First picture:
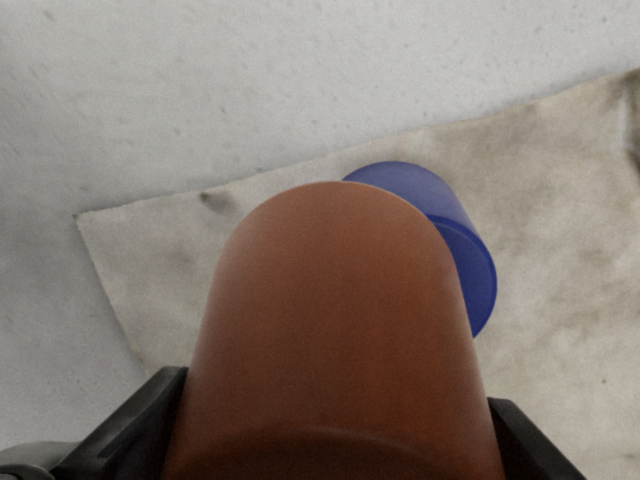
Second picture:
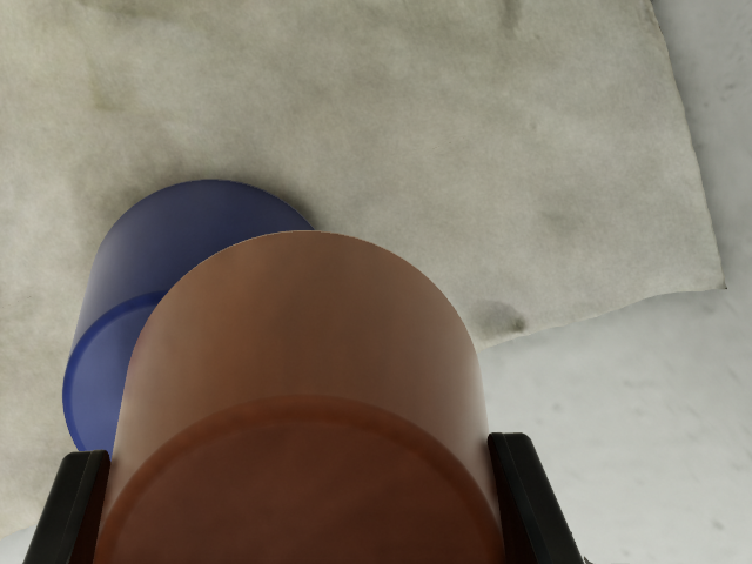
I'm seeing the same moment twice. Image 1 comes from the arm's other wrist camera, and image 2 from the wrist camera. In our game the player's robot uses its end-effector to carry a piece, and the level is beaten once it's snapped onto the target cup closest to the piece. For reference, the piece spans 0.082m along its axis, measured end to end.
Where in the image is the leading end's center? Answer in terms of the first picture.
(334, 298)
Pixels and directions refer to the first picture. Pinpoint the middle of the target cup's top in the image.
(418, 293)
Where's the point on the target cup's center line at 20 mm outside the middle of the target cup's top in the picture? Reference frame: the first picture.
(431, 319)
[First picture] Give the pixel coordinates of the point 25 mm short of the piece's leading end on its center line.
(333, 342)
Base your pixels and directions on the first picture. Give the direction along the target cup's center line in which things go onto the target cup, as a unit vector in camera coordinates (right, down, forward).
[0.04, -0.25, 0.97]
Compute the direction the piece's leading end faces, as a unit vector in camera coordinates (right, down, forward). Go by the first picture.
[0.04, -0.35, 0.94]
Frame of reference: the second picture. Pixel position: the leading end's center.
(306, 405)
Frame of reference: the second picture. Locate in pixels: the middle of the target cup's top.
(181, 405)
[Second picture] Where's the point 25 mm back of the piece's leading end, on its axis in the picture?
(305, 445)
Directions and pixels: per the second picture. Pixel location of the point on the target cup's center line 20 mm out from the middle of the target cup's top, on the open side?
(168, 445)
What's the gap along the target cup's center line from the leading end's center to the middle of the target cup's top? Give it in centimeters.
0.6 cm
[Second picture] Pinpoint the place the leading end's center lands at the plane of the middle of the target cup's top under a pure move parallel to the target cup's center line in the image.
(306, 394)
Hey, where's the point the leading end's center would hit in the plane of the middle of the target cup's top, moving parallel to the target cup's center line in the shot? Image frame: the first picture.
(334, 291)
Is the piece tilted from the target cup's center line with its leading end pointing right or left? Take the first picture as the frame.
right
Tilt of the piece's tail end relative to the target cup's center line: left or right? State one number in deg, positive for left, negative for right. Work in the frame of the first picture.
1.6
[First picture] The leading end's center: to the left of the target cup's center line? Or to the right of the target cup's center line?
left
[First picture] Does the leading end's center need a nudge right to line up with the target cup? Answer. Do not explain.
yes
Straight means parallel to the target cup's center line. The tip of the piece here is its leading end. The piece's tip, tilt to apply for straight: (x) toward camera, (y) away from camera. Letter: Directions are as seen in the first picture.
y
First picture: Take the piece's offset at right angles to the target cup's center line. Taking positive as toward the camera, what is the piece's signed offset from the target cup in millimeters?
+8 mm
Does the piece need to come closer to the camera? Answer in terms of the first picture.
No.
